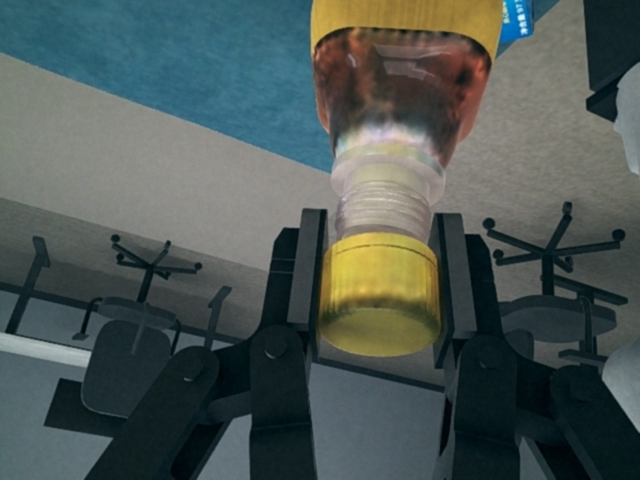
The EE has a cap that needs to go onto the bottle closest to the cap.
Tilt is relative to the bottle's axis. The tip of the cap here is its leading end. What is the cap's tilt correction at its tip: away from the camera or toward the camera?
The tip needs 9.1° toward the camera.

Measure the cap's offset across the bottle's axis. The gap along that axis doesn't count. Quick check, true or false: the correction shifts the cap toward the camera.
False

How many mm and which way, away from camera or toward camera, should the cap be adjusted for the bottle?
2 mm away from the camera.

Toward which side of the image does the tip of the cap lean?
Left
